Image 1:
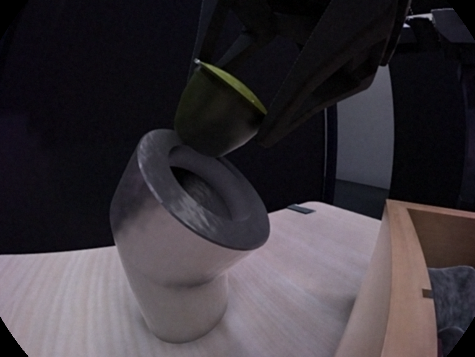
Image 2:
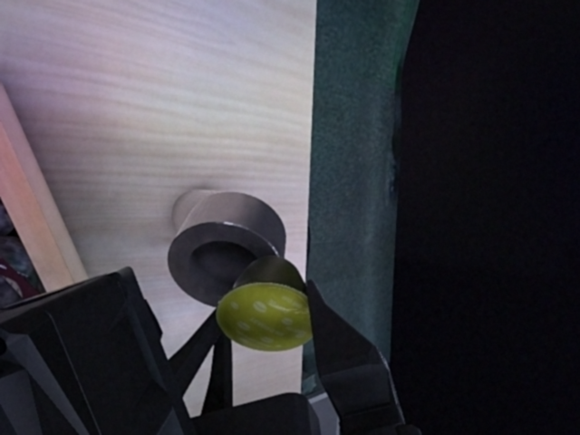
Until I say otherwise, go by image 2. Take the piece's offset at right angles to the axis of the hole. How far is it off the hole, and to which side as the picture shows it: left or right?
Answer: 29 mm to the right
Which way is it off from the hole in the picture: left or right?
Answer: Right
